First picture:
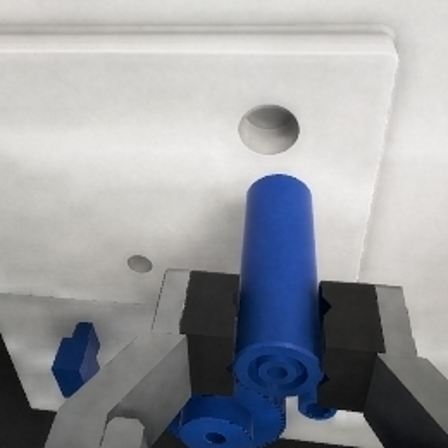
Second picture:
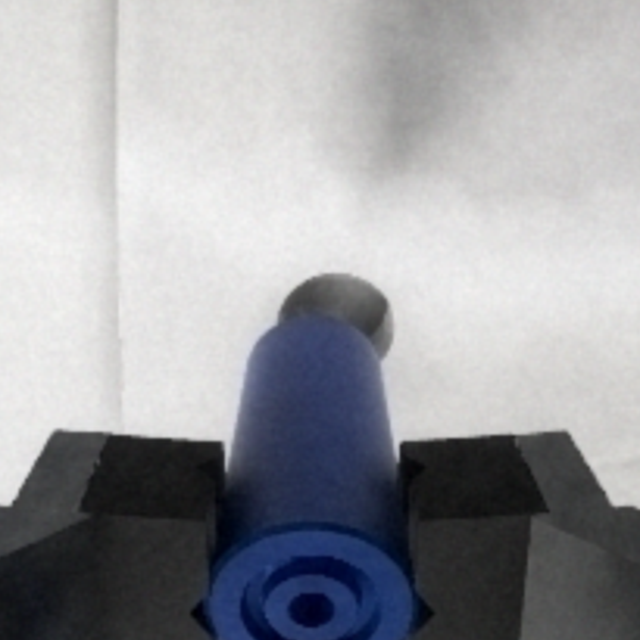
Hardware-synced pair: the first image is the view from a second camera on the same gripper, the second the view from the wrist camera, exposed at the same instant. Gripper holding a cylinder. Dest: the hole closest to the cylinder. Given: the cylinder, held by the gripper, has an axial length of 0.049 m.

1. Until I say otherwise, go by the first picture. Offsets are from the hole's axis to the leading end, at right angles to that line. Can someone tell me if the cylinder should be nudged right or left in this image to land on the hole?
It should be nudged left.

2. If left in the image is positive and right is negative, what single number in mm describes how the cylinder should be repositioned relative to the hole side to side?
+3 mm

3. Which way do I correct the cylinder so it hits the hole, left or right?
left

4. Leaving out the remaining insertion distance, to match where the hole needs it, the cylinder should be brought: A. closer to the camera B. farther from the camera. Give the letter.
A

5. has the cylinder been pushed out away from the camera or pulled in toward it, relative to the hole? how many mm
pushed out away from the camera, 3 mm

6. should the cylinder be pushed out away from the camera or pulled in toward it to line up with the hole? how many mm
pulled in toward the camera, 3 mm
